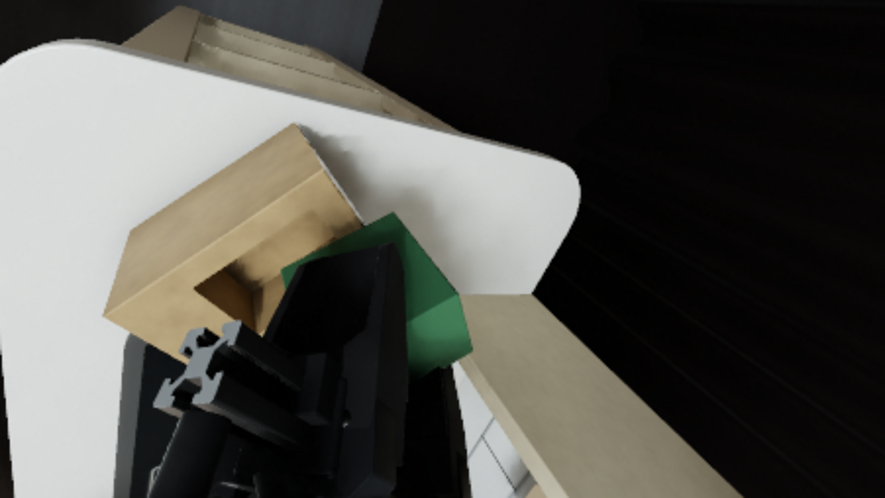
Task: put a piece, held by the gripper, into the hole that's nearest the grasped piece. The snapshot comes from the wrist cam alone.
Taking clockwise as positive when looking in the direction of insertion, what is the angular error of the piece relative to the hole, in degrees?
9°
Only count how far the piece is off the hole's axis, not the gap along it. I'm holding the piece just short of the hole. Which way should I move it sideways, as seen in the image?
Left.
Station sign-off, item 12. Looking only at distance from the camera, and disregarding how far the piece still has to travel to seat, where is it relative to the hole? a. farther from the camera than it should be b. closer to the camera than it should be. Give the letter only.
b
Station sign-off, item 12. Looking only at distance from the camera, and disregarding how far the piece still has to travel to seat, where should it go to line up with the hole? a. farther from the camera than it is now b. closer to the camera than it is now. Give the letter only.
a
